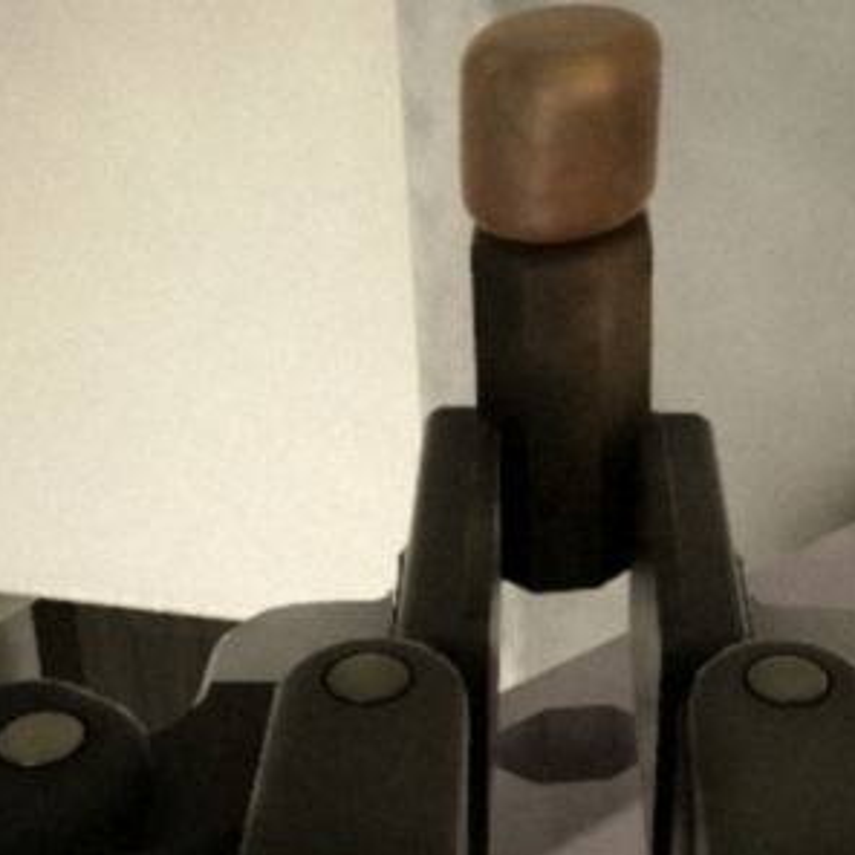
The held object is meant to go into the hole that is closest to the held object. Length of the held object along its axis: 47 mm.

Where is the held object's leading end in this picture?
(567, 559)

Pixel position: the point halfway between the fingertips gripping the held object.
(567, 513)

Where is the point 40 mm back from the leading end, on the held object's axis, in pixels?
(551, 117)

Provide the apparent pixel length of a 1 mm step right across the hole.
10.6

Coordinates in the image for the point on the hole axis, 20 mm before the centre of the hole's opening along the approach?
(565, 544)

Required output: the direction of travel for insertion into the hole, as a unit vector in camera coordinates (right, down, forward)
[0.03, 0.93, 0.36]

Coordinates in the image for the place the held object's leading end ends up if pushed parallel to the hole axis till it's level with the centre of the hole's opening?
(576, 754)

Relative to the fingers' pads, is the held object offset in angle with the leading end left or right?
Right

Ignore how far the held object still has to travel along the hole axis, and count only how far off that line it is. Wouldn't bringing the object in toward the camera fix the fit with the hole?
No

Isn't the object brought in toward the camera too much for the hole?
Yes

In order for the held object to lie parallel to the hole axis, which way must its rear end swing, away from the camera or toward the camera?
Away

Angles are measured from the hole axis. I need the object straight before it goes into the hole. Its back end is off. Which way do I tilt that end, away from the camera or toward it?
Away from the camera.

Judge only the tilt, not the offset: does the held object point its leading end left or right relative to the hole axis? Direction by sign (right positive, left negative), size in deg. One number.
-1

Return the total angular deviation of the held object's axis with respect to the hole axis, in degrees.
11°
